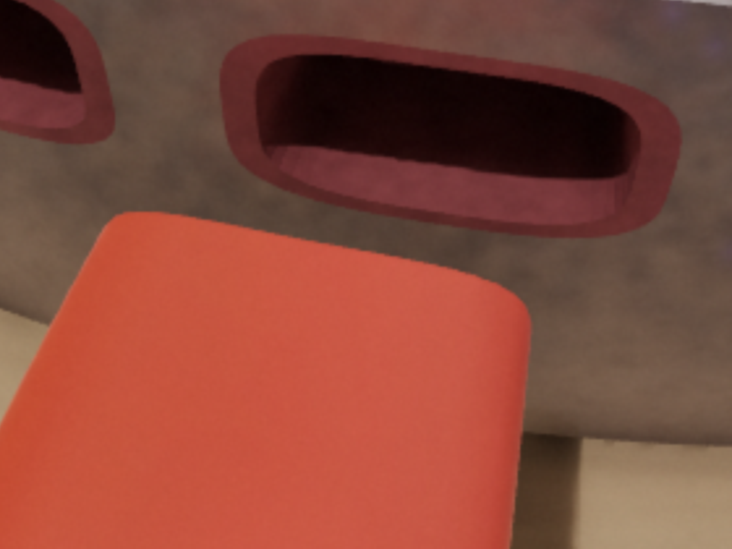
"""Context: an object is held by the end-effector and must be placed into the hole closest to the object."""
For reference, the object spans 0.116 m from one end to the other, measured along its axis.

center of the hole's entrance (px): x=442, y=146
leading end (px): x=309, y=305
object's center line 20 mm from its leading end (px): x=249, y=497
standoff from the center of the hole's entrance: 21 mm
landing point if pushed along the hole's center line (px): x=359, y=156

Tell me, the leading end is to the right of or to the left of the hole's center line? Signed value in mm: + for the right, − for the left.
-8

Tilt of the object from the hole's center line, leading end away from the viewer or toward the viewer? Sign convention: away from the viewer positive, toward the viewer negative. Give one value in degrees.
-1

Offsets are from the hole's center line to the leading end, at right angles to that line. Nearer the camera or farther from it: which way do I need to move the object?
Nearer the camera.

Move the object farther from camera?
No
